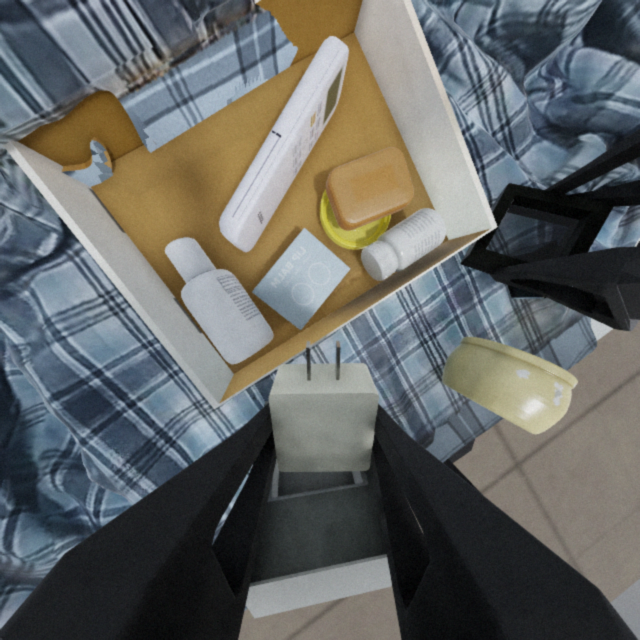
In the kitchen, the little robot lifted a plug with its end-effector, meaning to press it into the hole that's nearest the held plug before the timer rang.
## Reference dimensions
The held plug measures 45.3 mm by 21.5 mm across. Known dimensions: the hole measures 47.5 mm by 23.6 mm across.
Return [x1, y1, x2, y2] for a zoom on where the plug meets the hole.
[190, 280, 440, 530]
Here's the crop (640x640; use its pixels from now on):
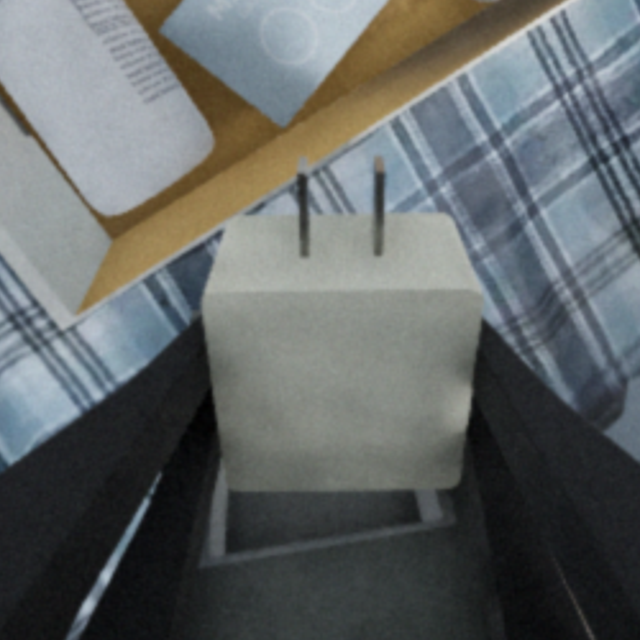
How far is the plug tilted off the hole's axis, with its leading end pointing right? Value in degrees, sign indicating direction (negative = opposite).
-0.4
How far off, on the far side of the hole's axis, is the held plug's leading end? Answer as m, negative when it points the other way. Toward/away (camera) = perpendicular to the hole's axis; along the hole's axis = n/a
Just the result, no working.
0.0006
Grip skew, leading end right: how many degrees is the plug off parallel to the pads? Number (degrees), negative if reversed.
0.1
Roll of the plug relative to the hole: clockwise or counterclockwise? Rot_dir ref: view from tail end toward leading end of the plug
clockwise
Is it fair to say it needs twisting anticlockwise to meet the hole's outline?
Yes
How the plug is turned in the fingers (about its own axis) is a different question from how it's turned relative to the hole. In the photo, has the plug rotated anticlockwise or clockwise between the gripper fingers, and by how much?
It has rotated 2.8° anticlockwise between the fingers.
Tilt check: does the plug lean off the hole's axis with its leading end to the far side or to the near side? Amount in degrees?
near side, 4.4°
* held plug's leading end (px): [341, 437]
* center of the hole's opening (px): [322, 472]
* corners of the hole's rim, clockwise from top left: [217, 433], [411, 405], [443, 518], [208, 557]
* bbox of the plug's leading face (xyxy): [228, 390, 458, 494]
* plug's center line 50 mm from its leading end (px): [341, 242]
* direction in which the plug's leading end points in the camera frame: [0.01, 0.93, 0.36]
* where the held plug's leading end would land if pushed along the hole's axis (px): [342, 468]
